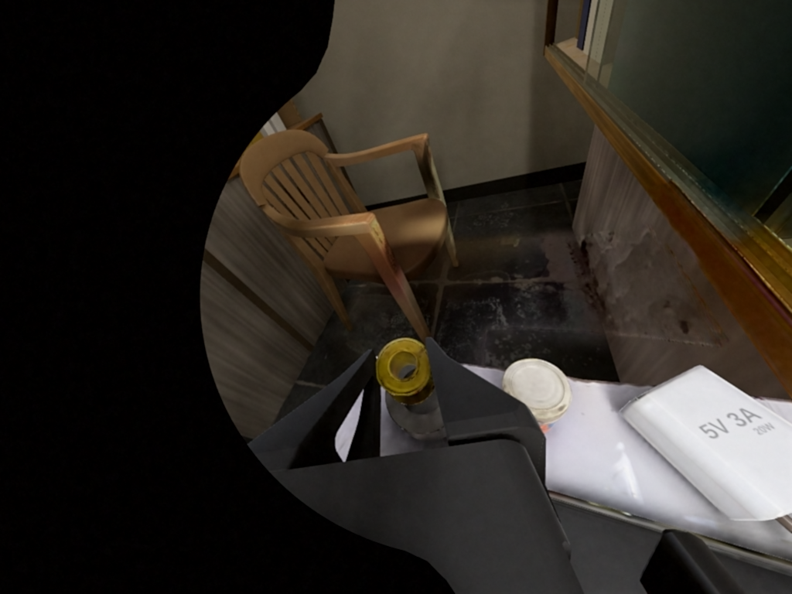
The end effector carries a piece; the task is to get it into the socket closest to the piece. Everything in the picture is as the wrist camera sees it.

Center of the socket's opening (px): x=421, y=389
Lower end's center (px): x=410, y=376
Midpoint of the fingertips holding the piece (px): x=402, y=352
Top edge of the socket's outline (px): x=420, y=367
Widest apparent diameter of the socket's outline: 48 px
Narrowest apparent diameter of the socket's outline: 45 px
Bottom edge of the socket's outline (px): x=423, y=414
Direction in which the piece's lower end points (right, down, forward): [0.25, 0.58, 0.78]
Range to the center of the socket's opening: 17.4 cm
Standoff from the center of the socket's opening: 27 mm
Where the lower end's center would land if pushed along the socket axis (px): x=421, y=393
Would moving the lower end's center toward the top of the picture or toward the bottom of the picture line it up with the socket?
Up
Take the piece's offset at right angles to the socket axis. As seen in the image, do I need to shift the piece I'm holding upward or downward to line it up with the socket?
upward
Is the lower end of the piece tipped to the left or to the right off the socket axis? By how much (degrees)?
4° left
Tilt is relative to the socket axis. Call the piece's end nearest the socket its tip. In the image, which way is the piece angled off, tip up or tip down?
Tip up
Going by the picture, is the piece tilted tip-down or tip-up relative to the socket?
tip-up
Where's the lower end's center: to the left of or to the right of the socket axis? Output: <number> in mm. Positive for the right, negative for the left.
0
